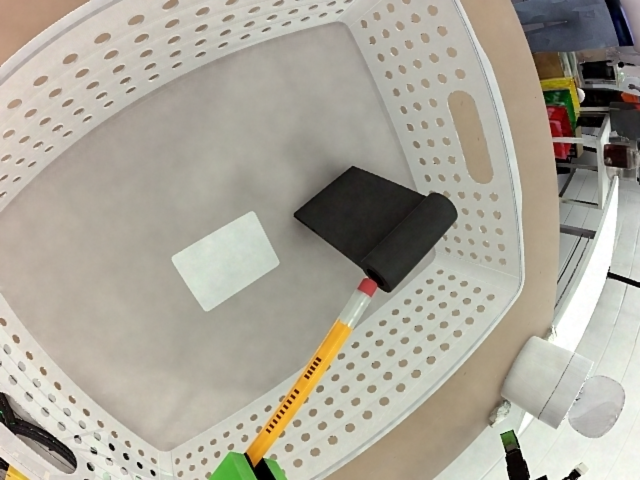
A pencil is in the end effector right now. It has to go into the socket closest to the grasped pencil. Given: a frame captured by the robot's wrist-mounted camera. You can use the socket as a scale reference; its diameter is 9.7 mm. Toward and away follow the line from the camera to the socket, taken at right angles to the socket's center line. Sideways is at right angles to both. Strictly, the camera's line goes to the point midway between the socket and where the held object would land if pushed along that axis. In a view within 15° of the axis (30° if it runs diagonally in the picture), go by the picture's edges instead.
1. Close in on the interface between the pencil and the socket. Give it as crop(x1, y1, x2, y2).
crop(320, 260, 430, 370)
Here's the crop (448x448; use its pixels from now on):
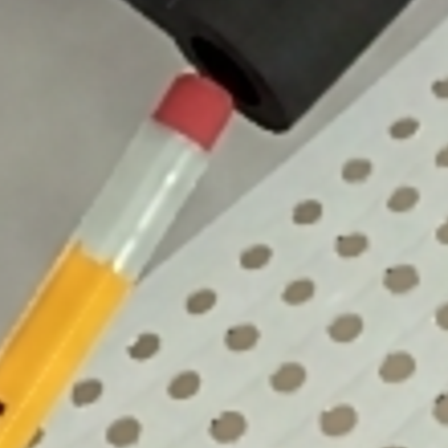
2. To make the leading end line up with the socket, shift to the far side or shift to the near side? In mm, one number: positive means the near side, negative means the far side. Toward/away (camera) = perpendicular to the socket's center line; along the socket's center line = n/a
-5
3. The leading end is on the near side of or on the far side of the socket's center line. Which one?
near side
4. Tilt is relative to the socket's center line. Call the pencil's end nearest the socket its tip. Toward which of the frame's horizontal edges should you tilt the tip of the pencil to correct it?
Toward the bottom edge
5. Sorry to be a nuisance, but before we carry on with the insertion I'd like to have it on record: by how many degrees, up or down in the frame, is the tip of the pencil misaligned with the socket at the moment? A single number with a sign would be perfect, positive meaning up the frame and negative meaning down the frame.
+15°
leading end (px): (210,85)
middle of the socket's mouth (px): (224,71)
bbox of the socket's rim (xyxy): [190, 35, 259, 106]
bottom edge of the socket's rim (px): (258,105)
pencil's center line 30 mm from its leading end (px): (43,352)
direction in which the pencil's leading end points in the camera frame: [0.54, -0.82, 0.21]
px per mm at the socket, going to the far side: 2.6
